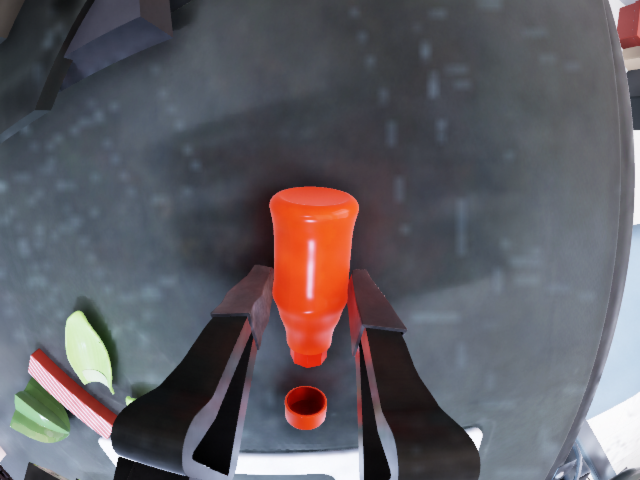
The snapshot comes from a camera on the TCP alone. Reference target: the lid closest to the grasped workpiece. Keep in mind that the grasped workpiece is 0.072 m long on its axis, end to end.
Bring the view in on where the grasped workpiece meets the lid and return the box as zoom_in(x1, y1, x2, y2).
zoom_in(210, 270, 410, 470)
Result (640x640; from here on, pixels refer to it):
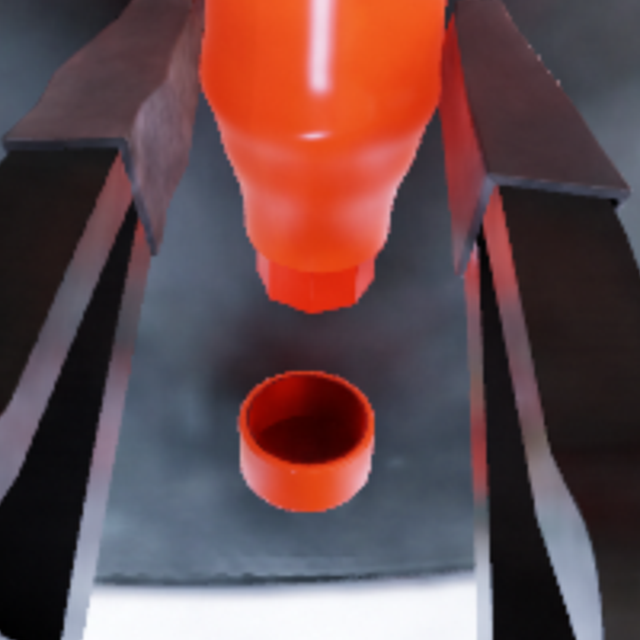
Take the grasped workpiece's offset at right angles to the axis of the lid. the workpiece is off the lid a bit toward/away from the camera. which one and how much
away, 4.9 mm
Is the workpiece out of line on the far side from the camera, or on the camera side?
On the far side from the camera, 4.9 mm.
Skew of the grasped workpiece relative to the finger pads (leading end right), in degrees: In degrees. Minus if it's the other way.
-1
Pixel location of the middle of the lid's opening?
(307, 418)
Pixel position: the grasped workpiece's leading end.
(315, 273)
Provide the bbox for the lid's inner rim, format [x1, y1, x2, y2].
[249, 376, 364, 462]
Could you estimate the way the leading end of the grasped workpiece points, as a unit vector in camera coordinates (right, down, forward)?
[-0.05, 0.92, 0.39]
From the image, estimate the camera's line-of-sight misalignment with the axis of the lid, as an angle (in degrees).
39°
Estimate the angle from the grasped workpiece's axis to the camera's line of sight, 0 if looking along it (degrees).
47°
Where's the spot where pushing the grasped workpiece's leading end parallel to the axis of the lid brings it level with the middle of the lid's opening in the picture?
(309, 393)
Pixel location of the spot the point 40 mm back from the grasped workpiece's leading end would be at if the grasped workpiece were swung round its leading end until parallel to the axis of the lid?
(327, 23)
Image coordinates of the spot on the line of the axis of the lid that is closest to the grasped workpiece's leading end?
(312, 298)
